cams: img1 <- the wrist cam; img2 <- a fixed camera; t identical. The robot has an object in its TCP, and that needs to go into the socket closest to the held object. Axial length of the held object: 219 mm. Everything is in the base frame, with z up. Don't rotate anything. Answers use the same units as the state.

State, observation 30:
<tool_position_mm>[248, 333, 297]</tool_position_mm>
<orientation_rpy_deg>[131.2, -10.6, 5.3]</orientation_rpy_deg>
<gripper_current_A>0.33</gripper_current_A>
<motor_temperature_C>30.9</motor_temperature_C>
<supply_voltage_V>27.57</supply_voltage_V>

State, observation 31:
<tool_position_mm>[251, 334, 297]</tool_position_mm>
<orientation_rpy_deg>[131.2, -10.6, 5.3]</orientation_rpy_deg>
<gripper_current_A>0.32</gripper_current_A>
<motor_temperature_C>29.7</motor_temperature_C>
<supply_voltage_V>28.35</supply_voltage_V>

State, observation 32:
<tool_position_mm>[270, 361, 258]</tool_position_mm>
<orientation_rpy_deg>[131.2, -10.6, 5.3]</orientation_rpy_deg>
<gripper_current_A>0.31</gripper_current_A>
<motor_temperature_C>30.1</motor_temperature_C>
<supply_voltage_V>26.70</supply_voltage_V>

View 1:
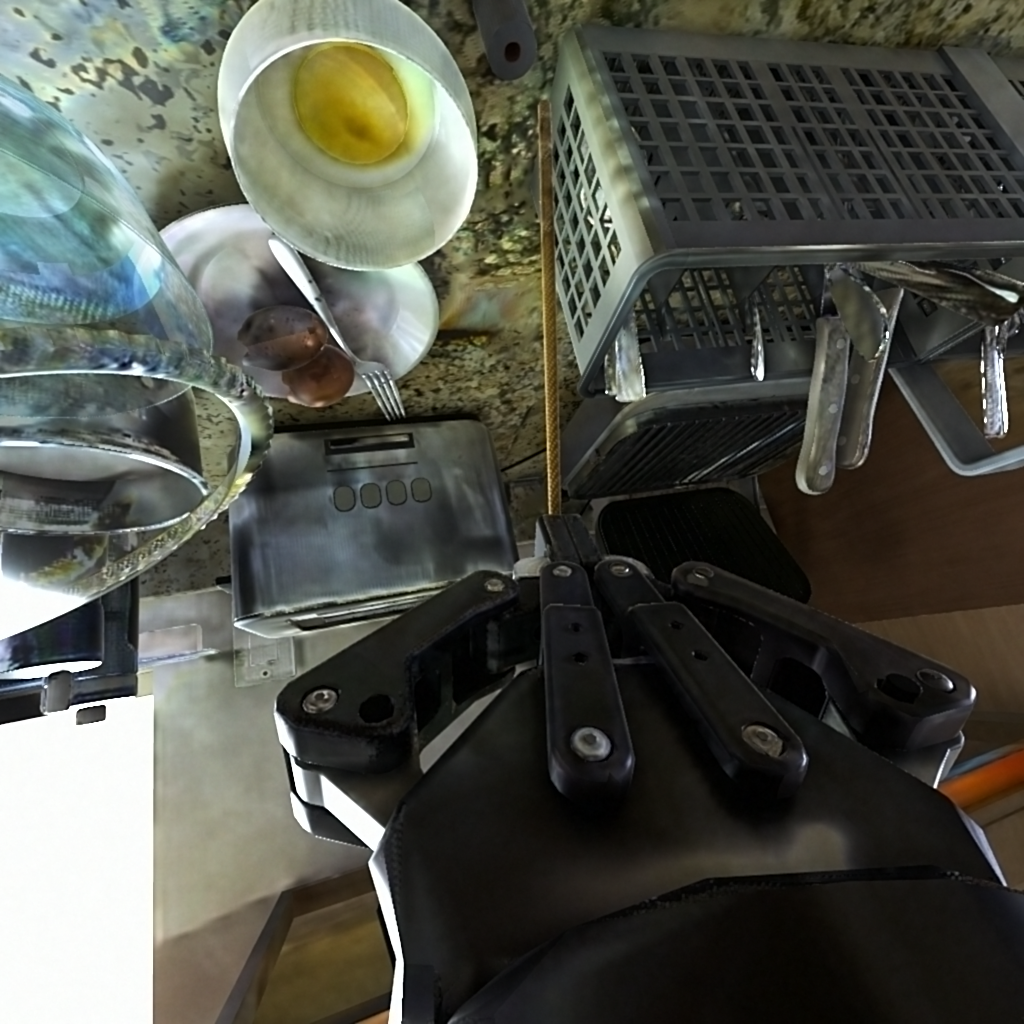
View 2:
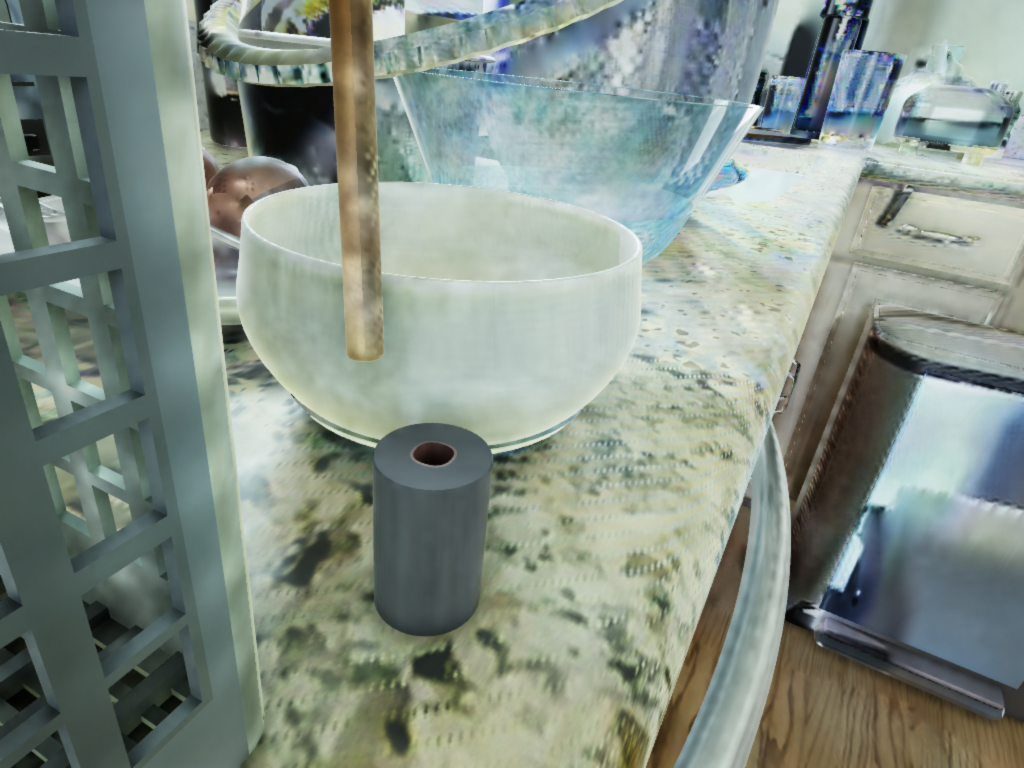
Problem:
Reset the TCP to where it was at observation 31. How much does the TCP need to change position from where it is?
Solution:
[-19, -27, 39]
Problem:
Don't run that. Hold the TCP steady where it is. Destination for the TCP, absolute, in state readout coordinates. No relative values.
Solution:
[270, 361, 258]
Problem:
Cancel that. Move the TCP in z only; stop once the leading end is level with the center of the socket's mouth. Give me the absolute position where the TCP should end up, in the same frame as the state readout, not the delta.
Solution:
[270, 361, 237]
